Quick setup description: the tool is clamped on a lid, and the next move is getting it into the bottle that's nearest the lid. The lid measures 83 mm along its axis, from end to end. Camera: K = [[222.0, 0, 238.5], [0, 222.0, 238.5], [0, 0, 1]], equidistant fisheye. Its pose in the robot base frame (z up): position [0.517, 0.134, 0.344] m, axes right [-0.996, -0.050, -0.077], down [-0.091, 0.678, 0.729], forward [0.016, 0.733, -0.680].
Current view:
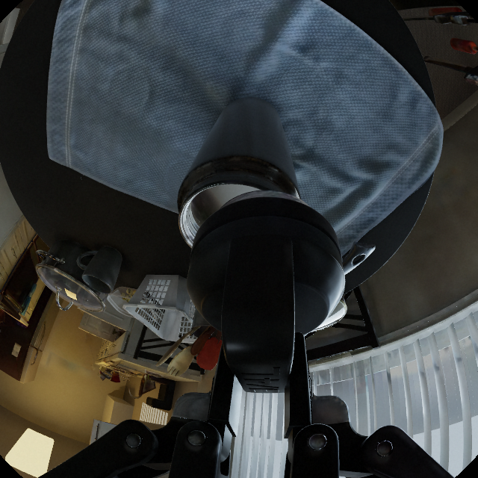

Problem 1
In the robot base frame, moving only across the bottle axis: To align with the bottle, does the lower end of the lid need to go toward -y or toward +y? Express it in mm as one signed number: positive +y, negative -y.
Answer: +1.6
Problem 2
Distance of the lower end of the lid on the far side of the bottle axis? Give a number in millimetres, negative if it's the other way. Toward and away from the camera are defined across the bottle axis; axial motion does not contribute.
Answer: -0.7
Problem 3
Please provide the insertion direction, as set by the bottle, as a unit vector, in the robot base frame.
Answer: [0.00, 0.00, -1.00]
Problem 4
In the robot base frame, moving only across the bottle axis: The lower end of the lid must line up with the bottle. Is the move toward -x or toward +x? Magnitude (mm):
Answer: +x, 18.3 mm
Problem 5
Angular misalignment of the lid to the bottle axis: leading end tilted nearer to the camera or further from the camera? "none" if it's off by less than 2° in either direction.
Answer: Further
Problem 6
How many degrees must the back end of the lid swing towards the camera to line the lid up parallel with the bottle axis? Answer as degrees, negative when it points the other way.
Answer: -7.6
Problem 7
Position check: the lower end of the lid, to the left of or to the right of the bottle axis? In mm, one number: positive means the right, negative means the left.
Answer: +18.4
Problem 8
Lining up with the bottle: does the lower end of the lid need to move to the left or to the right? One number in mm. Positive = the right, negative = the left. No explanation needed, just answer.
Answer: -18.4
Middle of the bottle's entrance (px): [235, 232]
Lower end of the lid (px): [265, 240]
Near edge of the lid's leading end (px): [271, 189]
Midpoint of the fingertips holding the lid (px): [263, 346]
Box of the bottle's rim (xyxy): [180, 185, 292, 265]
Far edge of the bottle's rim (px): [236, 266]
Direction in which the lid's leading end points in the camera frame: [0.09, -0.63, 0.77]
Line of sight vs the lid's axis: 39.6°
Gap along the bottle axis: 6.0 mm
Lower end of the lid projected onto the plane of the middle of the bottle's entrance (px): [265, 233]
